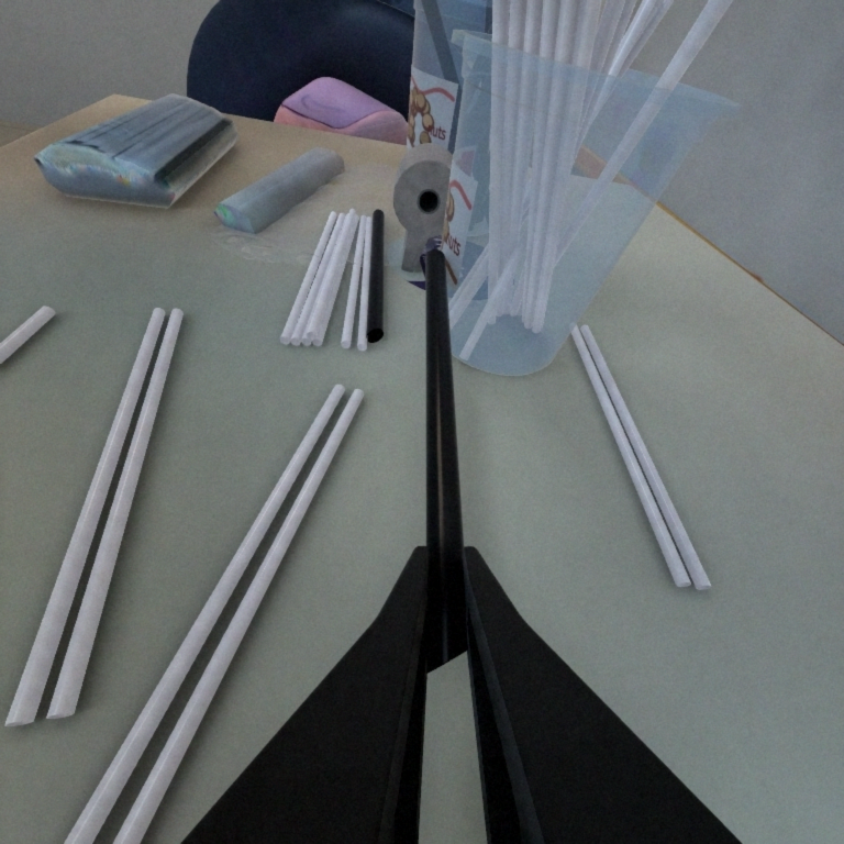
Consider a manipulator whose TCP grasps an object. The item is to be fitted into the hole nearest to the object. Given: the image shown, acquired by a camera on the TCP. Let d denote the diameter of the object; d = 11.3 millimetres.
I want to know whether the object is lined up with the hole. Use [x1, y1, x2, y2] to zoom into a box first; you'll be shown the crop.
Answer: [350, 180, 500, 330]
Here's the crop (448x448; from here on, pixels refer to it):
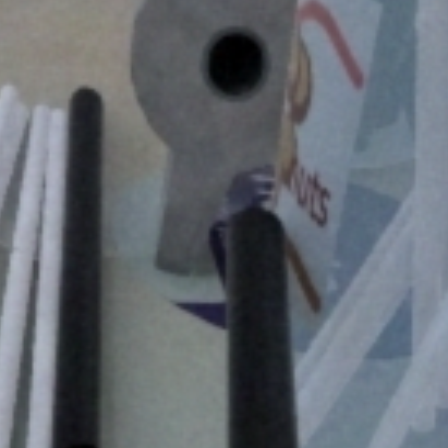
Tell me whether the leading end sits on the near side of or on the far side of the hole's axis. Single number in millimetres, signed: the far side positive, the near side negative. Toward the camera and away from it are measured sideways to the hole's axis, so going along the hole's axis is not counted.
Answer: -0.2
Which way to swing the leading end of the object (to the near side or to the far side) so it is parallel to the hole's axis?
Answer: Far side
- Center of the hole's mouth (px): [235, 65]
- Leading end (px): [256, 236]
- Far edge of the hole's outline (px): [236, 95]
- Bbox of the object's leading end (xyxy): [227, 207, 285, 263]
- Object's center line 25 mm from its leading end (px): [258, 305]
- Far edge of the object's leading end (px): [256, 264]
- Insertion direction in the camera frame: [0.01, -0.74, 0.67]
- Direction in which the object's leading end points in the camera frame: [0.01, -0.77, 0.64]
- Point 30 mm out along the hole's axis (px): [236, 111]
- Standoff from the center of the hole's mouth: 93.3 mm
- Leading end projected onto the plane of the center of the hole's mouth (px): [249, 63]
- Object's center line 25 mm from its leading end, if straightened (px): [258, 300]
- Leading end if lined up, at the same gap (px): [238, 238]
